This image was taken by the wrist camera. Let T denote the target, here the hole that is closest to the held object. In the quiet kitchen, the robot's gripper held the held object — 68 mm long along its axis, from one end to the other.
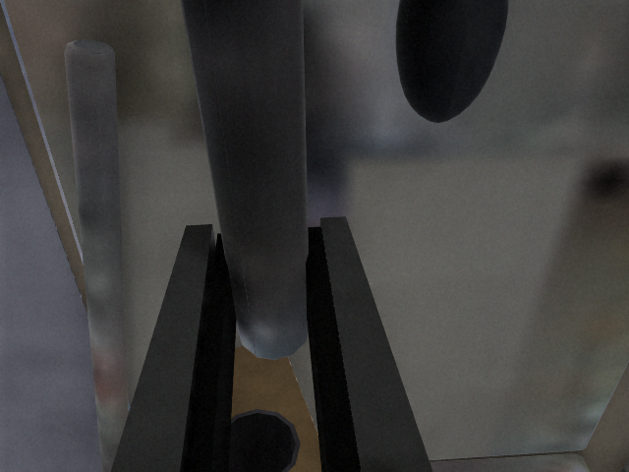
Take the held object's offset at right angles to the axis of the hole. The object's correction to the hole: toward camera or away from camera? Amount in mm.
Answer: Away from camera, 2.7 mm.
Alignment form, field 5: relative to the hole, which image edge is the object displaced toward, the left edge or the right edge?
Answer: Right edge
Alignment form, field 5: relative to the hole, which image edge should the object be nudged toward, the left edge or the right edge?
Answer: Left edge
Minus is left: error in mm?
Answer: 5.4 mm
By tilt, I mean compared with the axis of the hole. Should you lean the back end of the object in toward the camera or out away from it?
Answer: away
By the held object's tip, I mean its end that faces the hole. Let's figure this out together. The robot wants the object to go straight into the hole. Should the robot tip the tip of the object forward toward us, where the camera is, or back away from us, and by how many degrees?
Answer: Forward toward us, 8 degrees.
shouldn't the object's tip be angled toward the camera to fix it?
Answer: yes
